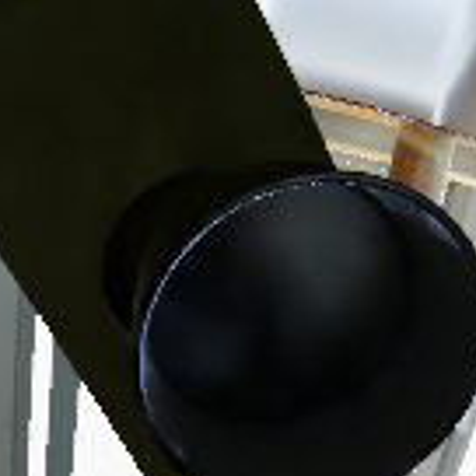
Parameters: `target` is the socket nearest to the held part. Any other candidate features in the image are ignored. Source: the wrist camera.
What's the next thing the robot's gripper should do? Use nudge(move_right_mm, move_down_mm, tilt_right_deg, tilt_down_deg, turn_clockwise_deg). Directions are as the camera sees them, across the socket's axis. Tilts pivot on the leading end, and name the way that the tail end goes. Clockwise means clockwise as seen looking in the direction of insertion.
nudge(0.6, 12.1, 0, -5, 0)
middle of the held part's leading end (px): (279, 298)
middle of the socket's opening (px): (213, 274)
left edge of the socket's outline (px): (101, 278)
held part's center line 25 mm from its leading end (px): (320, 353)
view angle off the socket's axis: 18°
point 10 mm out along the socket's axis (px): (221, 283)

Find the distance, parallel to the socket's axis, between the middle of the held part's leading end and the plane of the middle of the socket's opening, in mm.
Unclear from this far: roughly 55 to 78 mm. A closer look would settle it.
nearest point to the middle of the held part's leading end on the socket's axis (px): (277, 354)
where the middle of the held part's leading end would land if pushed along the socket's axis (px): (212, 234)
